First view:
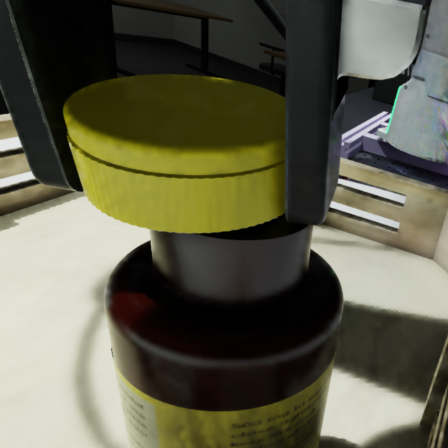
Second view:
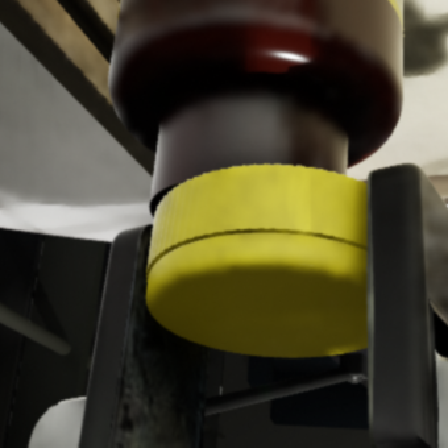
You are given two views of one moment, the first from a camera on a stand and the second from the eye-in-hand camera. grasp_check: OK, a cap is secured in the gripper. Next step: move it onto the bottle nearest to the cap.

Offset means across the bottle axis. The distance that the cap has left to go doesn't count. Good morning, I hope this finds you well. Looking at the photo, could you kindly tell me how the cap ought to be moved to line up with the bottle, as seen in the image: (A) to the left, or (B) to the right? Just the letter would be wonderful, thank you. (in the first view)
B

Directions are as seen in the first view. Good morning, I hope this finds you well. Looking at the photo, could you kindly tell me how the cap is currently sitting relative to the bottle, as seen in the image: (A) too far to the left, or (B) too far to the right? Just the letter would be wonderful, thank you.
A

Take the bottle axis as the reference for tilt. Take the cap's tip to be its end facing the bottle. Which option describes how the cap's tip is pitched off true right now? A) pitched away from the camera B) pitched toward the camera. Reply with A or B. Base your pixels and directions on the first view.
A

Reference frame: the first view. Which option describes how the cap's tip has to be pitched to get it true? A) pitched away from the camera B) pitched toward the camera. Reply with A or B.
B

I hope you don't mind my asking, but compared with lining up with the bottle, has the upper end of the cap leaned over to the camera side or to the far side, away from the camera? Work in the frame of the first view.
Camera side

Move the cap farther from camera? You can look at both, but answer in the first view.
No

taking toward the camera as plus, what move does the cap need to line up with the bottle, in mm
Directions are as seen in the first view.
+2.3 mm

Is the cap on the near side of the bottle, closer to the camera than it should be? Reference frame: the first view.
No

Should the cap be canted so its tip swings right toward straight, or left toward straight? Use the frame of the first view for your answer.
Left
